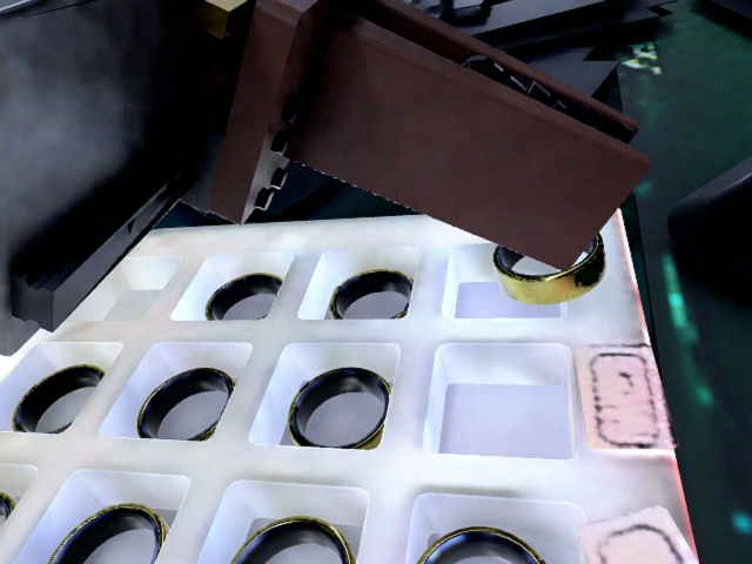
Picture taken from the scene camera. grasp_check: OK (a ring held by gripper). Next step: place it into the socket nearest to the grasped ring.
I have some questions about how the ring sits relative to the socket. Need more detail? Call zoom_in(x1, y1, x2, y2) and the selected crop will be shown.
zoom_in(312, 70, 752, 510)
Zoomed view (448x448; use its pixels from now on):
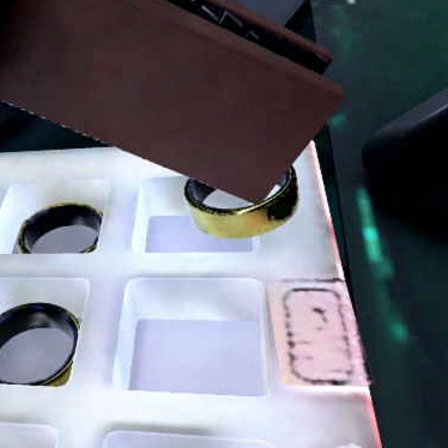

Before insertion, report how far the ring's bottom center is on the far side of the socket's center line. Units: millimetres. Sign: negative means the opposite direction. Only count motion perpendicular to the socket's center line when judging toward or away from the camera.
-4.7

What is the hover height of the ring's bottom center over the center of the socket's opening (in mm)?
4.8

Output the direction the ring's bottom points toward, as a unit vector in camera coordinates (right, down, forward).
[0.32, 0.79, 0.53]

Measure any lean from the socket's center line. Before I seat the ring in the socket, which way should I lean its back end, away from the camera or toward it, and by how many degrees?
Toward the camera, by 4 degrees.

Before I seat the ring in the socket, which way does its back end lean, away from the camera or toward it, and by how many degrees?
Away from the camera, by 4 degrees.

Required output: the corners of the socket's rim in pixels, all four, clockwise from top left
(142, 178), (253, 174), (259, 250), (131, 252)

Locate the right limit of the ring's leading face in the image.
(299, 197)

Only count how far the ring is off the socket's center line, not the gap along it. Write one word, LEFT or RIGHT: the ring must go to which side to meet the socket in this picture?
LEFT

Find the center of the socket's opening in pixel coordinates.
(195, 211)

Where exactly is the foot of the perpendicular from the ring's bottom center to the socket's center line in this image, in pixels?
(194, 195)

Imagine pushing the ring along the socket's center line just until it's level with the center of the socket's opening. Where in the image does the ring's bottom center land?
(243, 223)

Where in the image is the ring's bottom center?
(243, 206)

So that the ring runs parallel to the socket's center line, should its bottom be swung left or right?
left

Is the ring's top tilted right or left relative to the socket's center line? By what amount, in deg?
9 deg left
